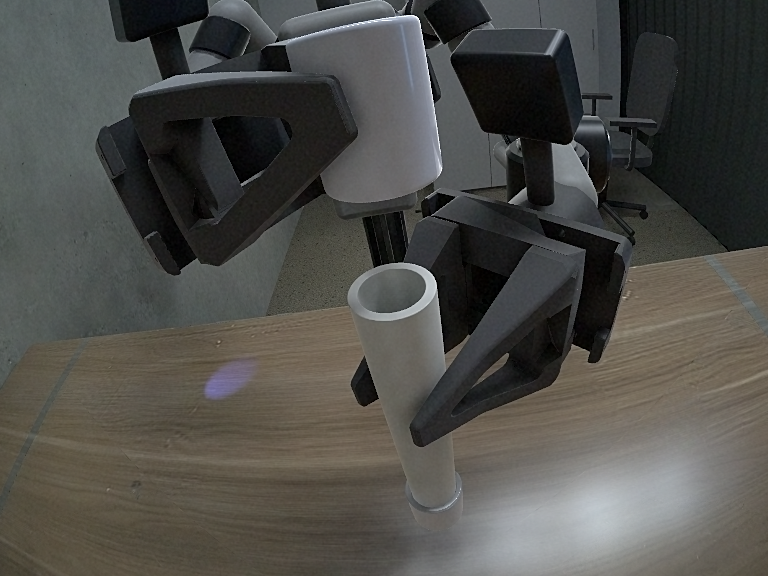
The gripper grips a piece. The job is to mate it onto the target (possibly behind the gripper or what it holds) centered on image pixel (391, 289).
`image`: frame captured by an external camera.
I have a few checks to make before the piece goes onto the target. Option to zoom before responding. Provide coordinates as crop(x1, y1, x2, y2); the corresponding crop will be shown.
crop(200, 0, 630, 430)
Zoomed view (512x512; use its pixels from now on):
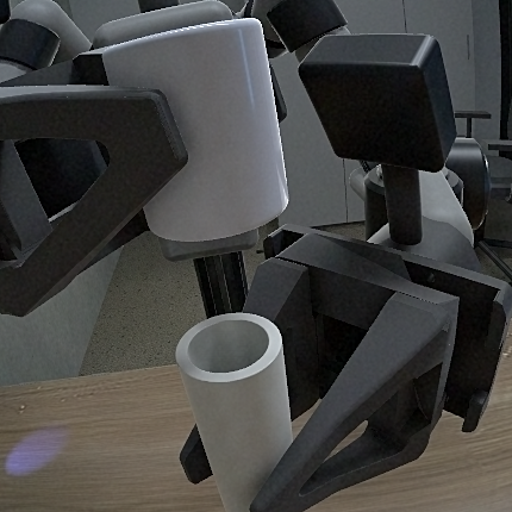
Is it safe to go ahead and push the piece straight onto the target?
Not yet. Move the piece 4.0 mm left and 14.5 mm toward the camera. Then slide it straight on.
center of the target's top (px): (227, 344)
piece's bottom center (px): (218, 210)
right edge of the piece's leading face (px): (287, 197)
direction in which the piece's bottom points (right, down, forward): [0.19, 0.78, 0.60]
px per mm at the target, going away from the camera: 2.6
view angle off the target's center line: 52°
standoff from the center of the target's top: 28.0 mm
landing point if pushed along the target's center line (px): (236, 307)
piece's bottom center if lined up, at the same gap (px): (205, 239)
